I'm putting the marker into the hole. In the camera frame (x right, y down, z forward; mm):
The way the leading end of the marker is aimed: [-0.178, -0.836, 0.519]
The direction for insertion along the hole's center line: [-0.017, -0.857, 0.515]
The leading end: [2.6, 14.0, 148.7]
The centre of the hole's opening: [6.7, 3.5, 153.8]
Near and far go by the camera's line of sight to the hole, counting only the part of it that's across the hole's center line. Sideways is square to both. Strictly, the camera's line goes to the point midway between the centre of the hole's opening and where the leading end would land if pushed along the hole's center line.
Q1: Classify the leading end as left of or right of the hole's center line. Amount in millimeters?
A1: Left, 4 mm
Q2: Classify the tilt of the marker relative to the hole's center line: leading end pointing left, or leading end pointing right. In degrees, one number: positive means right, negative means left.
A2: -9.3
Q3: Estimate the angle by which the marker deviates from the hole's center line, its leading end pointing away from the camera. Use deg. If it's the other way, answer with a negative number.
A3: +0.4
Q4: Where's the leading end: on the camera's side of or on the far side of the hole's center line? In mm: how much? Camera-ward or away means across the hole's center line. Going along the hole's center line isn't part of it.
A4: Far side, 1 mm
